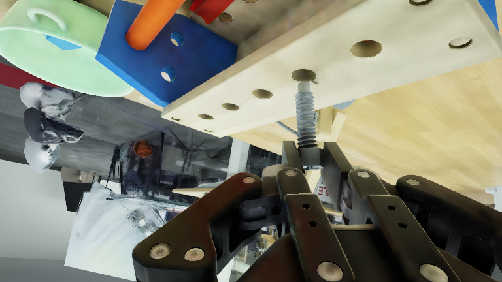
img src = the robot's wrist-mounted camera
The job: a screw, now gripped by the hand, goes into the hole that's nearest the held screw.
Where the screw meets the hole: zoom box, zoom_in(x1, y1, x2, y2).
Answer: zoom_in(270, 60, 370, 160)
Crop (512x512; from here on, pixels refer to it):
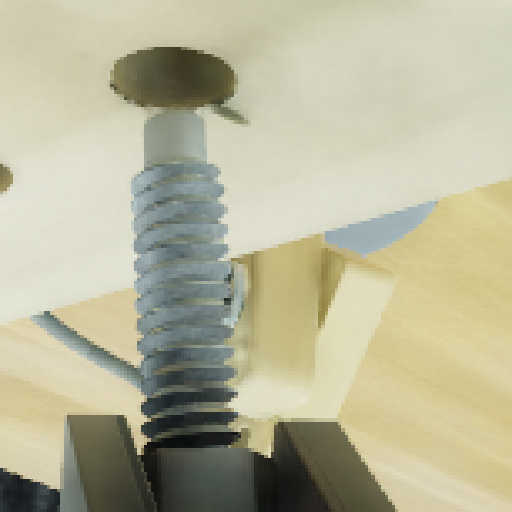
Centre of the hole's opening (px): (172, 80)
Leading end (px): (173, 121)
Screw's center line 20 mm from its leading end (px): (182, 284)
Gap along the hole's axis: 3 mm
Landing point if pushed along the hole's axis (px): (176, 95)
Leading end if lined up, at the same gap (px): (170, 107)
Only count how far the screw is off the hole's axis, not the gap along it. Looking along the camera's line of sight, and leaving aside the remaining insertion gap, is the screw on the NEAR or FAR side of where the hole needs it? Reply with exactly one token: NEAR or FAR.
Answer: FAR
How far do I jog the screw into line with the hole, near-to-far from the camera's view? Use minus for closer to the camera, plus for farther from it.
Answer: -3 mm
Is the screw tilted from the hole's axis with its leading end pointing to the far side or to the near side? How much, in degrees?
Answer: 5° to the near side
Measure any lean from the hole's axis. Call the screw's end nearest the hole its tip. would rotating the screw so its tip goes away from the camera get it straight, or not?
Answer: yes
